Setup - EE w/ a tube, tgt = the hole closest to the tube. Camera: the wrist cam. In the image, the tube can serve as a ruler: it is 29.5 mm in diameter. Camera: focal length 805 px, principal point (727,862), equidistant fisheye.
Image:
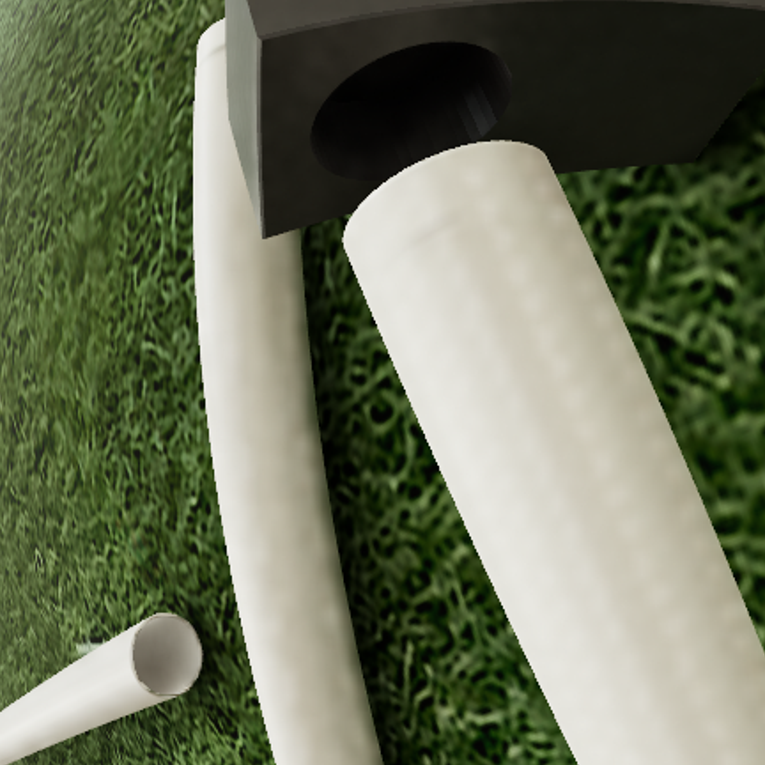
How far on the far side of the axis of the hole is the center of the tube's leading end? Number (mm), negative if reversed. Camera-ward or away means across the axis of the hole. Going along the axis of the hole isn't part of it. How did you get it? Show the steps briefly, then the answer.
Leading end at (445,203), hole at (412,114)
Gap along the axis ≈ 19.9 mm
Pushed straight in, it lands at (409,114)
Its miss has a component of 2.1 px closer to the camera
Scale that way ≈ 4.0 px/mm
Offset = 2.1 / 4.0 = 0.5 mm
So: -0.5
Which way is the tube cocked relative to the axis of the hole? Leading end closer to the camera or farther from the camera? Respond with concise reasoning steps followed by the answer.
If it were straight, the tube would be seen about 54° from end-on
It's seen about 62° from end-on
Its tail end leans 62 - 54 = 8° farther from the camera, so its leading end points closer to the camera
So: Closer
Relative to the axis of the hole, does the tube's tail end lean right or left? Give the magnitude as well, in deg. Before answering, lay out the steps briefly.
Leading end at (445,203)
50 mm back along its center line: (582,509)
If it were straight, that would be at (572,506)
The difference has a component of 8.2 px right
At about 7.91 px/mm, that's 8.2 / 7.91 = 1.0 mm
Its tail end leans asin(1.0 / 50) = 1° that way, so its leading end points left
So: Right, 1°
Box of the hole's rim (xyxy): [310, 41, 512, 180]
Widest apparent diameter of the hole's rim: 213 px
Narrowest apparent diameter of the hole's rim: 121 px
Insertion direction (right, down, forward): [-0.37, -0.89, -0.27]
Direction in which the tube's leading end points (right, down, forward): [-0.37, -0.84, -0.40]
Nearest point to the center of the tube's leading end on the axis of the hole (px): (449,203)
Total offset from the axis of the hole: 0.7 mm
